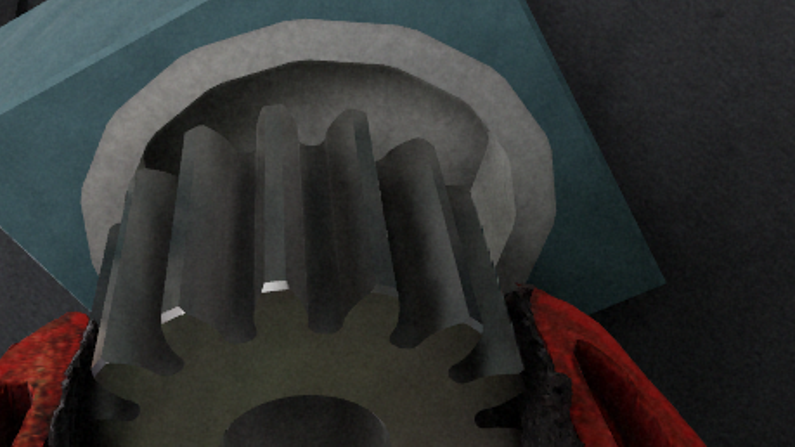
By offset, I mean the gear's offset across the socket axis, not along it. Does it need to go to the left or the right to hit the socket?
right

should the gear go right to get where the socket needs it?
yes
